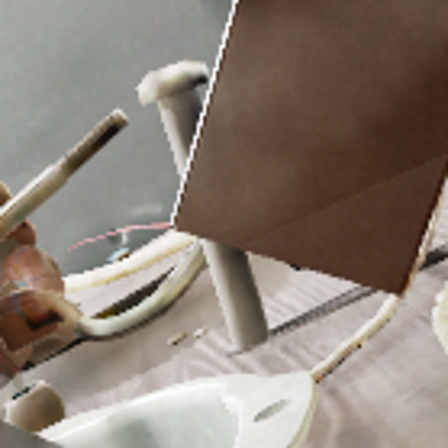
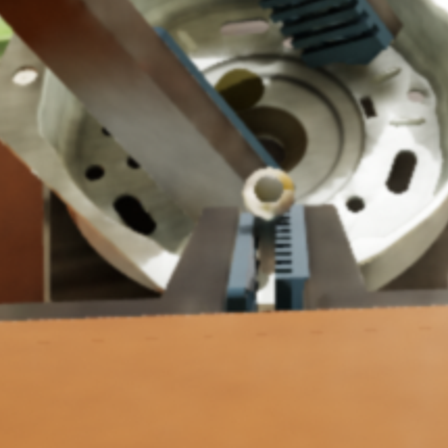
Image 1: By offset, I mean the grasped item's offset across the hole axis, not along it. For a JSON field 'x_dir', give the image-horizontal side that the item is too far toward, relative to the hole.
right
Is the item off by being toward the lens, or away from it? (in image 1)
Away from the lens, 2 mm.
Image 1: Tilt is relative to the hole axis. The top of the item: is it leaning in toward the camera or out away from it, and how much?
In toward the camera, 2 degrees
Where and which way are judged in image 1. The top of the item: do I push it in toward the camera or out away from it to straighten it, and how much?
Out away from the camera, 2 degrees
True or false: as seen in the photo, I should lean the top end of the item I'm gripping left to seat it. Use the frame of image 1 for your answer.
True
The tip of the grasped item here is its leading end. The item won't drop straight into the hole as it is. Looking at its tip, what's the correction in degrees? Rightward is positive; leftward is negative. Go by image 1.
+12°
